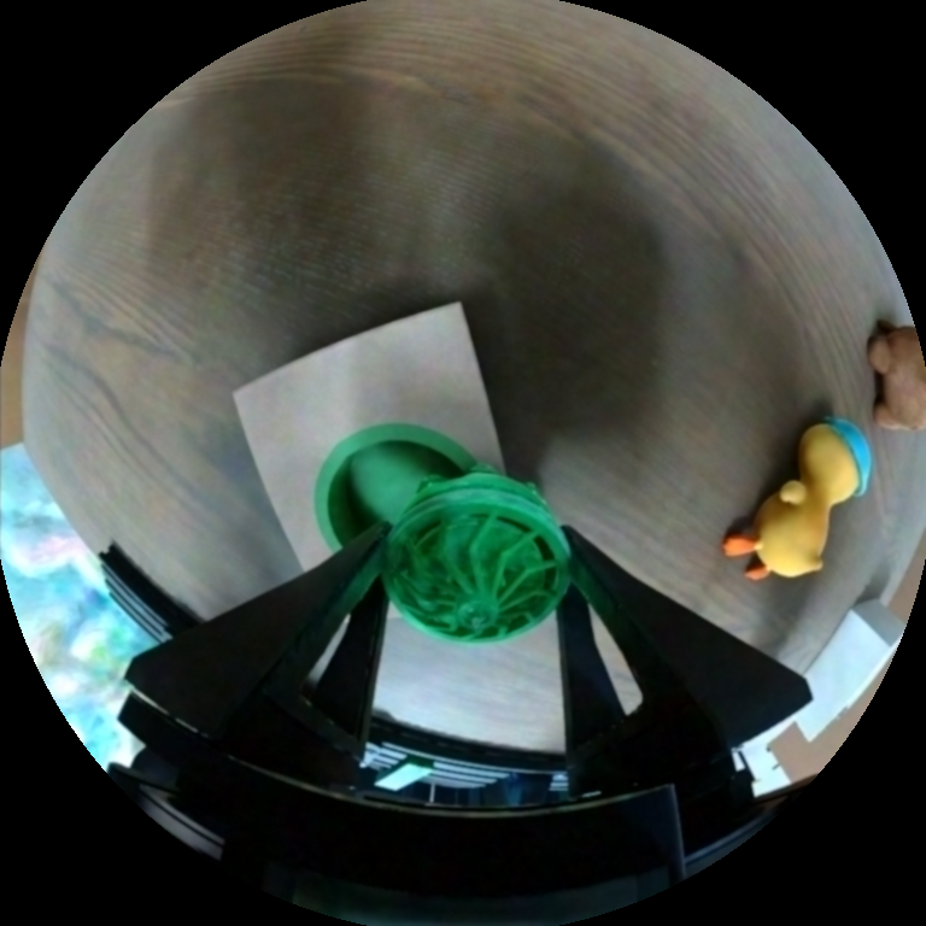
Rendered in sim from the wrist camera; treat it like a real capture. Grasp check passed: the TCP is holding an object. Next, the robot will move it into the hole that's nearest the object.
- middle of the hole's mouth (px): (400, 518)
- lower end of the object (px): (475, 536)
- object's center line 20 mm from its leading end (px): (475, 575)
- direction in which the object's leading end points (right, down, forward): [0.03, -0.33, 0.94]
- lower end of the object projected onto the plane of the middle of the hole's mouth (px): (475, 533)
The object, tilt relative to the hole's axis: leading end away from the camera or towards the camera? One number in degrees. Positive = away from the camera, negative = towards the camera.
-3
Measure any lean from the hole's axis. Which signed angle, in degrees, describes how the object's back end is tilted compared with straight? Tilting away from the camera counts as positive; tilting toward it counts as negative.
+3°
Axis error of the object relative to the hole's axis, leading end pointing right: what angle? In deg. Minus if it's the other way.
-1
